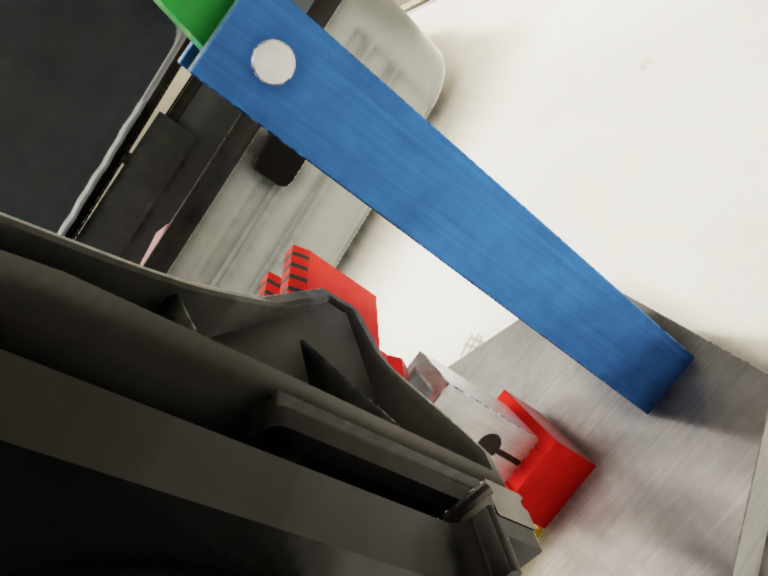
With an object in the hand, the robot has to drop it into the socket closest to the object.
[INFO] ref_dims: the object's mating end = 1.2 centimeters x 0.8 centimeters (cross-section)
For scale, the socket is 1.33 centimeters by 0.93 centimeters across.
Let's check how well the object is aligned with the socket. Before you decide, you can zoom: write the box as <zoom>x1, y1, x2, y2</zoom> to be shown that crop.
<zoom>350, 330, 460, 440</zoom>
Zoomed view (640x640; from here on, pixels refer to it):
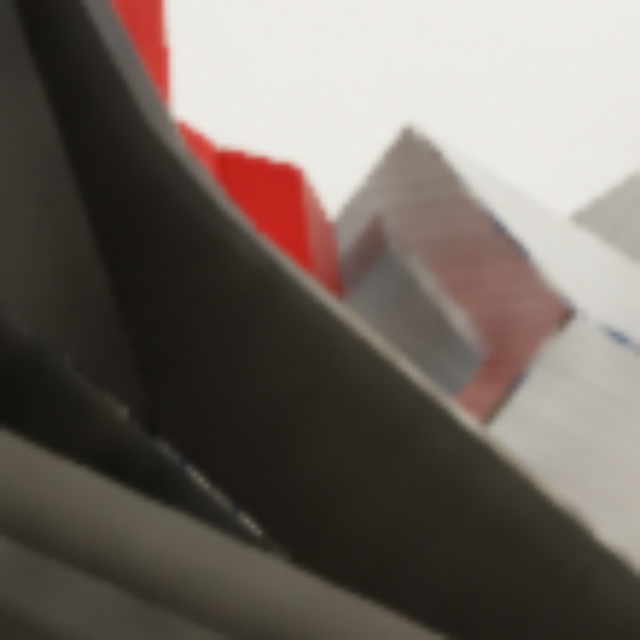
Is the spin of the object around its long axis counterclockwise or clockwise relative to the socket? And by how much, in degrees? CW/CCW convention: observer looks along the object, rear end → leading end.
clockwise, 20°
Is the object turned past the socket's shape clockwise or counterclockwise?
clockwise
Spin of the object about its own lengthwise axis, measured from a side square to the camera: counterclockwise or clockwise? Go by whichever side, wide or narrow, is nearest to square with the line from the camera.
clockwise
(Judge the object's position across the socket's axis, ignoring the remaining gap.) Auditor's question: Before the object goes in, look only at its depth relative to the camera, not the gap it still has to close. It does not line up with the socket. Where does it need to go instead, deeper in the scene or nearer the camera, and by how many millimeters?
Nearer the camera, 3 mm
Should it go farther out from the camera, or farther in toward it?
Farther in toward the camera, 3 mm.
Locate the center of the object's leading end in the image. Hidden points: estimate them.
[319, 321]
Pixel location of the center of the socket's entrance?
[368, 362]
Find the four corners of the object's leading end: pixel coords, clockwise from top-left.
[278, 274], [344, 218], [363, 370], [293, 429]
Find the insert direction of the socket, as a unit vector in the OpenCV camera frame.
[0.73, 0.49, 0.48]
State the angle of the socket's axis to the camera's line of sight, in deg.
54°
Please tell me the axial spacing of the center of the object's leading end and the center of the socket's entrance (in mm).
2 mm
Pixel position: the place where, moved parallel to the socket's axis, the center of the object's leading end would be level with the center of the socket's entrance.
[344, 336]
